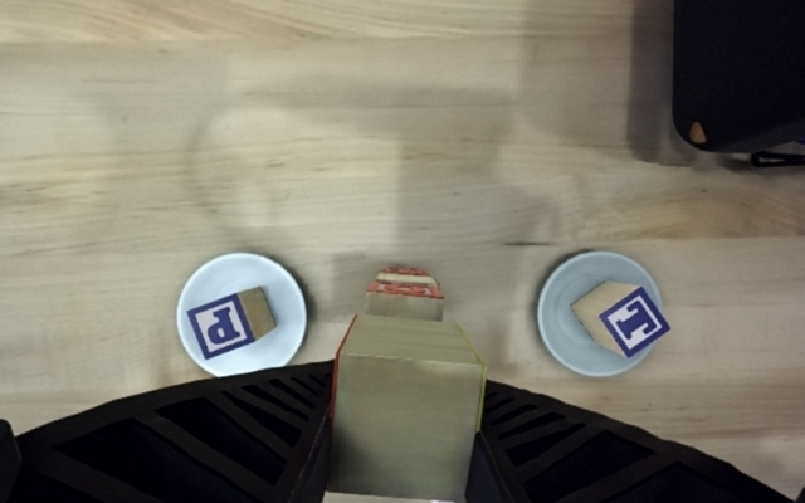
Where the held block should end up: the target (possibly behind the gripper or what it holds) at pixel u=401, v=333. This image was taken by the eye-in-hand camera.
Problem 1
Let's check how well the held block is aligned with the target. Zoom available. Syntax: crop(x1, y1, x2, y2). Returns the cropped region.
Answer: crop(310, 260, 510, 460)
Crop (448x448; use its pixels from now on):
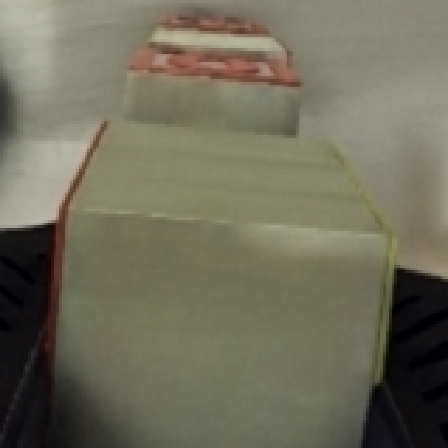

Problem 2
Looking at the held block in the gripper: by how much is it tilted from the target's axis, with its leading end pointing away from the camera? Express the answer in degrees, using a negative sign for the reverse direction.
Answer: -3

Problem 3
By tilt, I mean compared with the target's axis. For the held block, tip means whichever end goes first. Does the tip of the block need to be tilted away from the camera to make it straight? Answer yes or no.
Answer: yes

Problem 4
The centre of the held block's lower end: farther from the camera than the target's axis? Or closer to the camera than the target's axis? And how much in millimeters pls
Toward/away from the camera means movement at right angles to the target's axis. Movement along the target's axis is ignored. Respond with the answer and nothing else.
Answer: 3.2 mm farther
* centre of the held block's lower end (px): x=207, y=237
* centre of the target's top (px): x=206, y=164
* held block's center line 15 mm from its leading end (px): x=210, y=297
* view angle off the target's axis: 16 deg
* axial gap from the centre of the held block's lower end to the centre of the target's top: 22.2 mm
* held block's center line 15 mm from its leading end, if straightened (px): x=209, y=291
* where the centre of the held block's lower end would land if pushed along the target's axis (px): x=206, y=183
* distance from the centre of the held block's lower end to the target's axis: 3.2 mm
